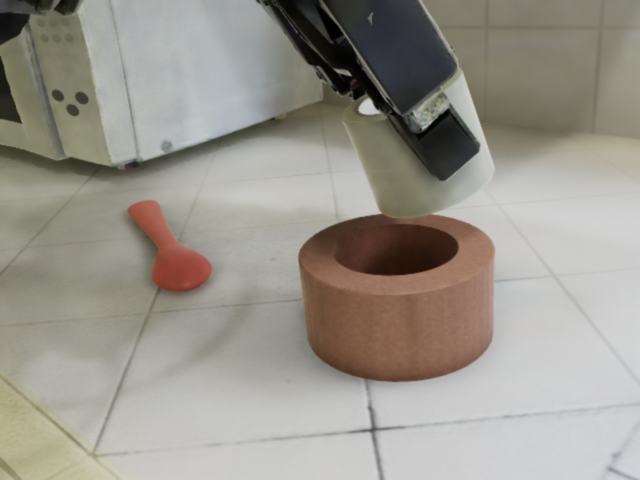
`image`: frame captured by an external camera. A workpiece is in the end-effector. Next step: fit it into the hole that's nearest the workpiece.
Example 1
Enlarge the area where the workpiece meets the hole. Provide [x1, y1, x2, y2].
[250, 40, 590, 380]
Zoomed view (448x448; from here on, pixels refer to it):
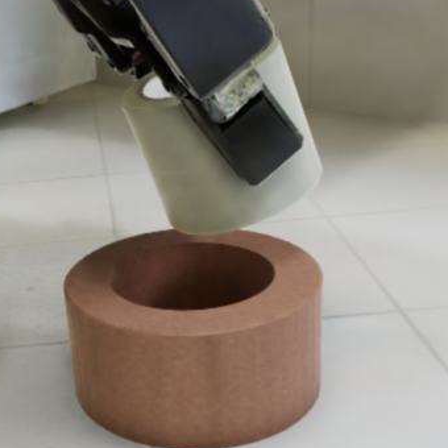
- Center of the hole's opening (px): (190, 273)
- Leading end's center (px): (243, 193)
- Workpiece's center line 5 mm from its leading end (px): (239, 181)
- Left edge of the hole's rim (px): (108, 276)
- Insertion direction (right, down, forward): [0.09, 0.91, 0.39]
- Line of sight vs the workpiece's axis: 67°
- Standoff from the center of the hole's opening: 21.3 mm
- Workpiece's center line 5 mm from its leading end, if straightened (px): (243, 180)
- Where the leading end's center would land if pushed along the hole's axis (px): (244, 248)

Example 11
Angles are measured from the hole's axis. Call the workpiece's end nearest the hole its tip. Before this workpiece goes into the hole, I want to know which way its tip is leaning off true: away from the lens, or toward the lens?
Away from the lens

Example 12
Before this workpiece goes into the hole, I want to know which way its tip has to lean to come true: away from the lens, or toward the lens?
Toward the lens

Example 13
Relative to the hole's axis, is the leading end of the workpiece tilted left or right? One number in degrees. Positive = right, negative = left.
17

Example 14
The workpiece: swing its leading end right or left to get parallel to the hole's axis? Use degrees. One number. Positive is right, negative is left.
-17

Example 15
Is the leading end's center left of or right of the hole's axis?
Right

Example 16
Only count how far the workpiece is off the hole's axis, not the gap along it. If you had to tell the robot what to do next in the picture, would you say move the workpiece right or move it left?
I'd say move it left.

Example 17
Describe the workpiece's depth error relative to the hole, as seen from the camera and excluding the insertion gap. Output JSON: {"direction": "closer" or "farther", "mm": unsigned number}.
{"direction": "farther", "mm": 20.6}

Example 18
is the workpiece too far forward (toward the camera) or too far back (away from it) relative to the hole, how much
too far back, 20.6 mm
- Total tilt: 18°
